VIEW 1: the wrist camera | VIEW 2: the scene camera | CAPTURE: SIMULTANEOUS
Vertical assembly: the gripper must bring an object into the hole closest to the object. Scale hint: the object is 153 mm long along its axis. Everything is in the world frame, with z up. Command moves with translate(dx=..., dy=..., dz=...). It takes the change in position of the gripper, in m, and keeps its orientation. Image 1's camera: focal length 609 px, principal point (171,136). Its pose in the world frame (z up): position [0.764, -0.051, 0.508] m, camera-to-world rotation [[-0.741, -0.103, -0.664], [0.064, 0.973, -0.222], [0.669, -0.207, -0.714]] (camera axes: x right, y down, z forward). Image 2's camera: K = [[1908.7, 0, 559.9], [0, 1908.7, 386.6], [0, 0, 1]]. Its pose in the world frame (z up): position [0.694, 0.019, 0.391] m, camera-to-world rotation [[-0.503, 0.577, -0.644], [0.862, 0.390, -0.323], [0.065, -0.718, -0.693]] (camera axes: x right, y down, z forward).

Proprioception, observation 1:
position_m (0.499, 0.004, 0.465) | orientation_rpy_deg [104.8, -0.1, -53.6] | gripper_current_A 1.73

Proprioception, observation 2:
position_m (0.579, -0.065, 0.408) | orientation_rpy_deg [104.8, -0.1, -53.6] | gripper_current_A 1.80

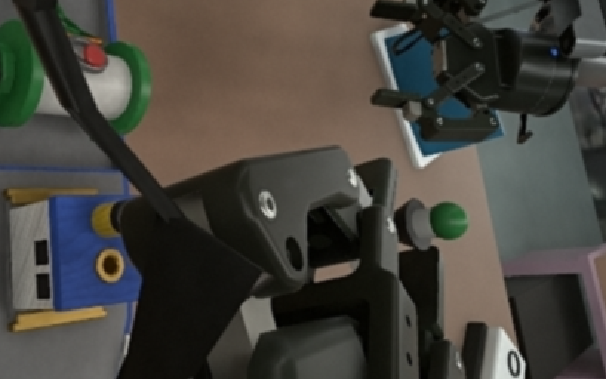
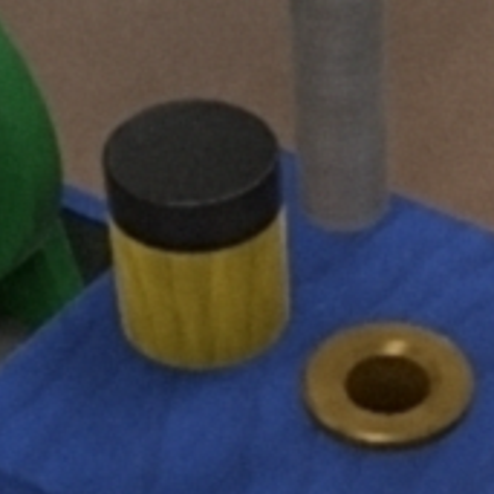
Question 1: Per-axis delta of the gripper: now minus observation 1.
(0.080, -0.069, -0.057)

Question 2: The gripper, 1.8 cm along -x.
translate(dx=-0.018, dy=0.000, dz=0.000)

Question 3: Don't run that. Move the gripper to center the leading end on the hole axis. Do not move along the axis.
translate(dx=-0.004, dy=0.002, dz=0.000)
